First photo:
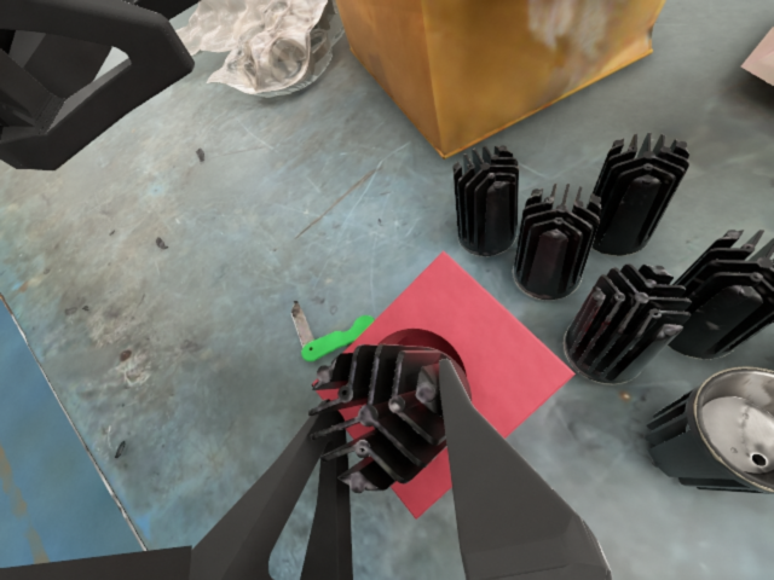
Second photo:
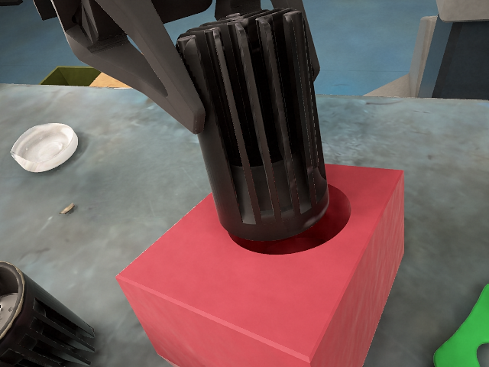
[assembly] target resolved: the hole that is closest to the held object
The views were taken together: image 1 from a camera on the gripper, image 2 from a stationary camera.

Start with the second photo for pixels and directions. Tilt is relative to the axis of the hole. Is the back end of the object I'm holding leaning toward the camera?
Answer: Yes.

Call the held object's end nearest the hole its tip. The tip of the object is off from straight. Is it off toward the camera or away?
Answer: away

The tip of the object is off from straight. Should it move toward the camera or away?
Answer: toward

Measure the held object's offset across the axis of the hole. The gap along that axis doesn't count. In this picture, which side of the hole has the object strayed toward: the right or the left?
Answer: It has strayed toward the left.

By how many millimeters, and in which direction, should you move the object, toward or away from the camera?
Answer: 6.4 mm toward the camera

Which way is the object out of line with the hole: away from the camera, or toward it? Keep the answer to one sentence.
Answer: It is out of line away from the camera.
